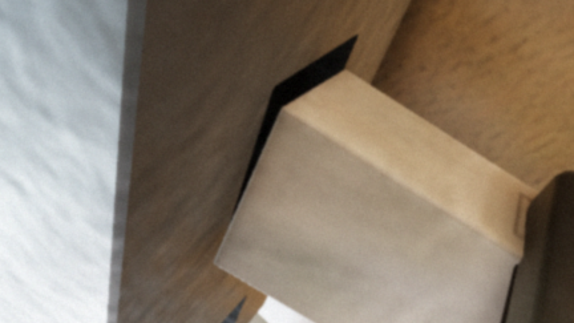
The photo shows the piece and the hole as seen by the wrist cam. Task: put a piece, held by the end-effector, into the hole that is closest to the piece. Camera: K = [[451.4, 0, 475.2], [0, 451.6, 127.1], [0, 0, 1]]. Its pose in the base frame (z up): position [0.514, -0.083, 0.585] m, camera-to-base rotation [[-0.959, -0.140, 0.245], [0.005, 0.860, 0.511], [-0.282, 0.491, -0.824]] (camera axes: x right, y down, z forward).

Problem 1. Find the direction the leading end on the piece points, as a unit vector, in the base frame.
[0.86, -0.50, 0.03]
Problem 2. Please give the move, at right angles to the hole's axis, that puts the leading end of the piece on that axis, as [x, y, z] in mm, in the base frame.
[-0.3, -0.6, -4.1]
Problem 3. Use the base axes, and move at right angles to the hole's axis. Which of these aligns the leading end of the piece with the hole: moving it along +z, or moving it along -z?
-z
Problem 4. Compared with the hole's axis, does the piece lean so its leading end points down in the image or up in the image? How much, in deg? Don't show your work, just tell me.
Down, 1 degree
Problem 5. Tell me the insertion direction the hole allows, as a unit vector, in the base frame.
[0.86, -0.50, 0.00]
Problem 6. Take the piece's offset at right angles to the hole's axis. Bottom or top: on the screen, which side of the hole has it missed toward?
bottom
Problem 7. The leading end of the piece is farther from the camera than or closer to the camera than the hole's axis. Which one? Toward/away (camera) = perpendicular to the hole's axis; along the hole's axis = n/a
Closer
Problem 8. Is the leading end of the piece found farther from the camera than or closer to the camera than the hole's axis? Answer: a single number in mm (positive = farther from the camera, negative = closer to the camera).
-2
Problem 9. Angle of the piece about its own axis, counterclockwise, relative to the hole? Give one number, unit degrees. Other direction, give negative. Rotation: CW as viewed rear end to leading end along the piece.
-9
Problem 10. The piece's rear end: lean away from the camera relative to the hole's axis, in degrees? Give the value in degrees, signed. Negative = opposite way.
1
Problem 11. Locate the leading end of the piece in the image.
(280, 163)
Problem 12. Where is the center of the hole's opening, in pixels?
(292, 135)
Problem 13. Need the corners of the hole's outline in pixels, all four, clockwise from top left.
(273, 86), (359, 32), (303, 164), (225, 237)
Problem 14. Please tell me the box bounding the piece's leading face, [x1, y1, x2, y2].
[211, 67, 345, 264]
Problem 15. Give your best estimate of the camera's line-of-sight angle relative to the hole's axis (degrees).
75 degrees
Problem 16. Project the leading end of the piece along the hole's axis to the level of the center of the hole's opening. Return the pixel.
(269, 156)
